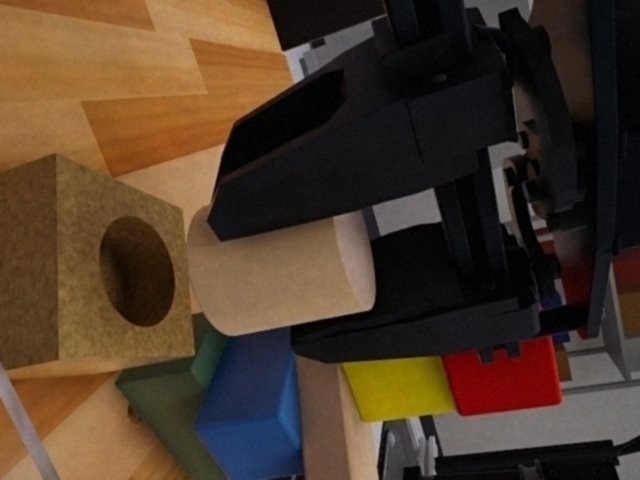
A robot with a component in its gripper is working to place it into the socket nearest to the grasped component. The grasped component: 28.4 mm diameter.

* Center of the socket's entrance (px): [140, 270]
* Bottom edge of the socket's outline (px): [154, 325]
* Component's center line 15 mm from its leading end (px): [287, 254]
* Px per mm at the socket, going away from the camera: 2.4
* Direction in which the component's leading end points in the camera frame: [-0.94, 0.22, 0.28]
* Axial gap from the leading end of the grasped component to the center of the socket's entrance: 31.2 mm
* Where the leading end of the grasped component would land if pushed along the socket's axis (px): [105, 297]
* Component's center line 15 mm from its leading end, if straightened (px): [287, 254]

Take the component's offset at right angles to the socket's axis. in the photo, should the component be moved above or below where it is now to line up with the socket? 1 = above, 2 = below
1

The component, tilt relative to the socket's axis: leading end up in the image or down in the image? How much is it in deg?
Up, 0.2°

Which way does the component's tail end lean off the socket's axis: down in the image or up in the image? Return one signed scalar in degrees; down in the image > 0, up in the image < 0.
0.2

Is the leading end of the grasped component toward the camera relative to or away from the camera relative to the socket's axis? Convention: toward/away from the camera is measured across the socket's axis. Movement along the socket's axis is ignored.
Toward

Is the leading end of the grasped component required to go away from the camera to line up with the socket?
Yes

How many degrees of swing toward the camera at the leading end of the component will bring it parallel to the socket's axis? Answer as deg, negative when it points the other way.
-0.3
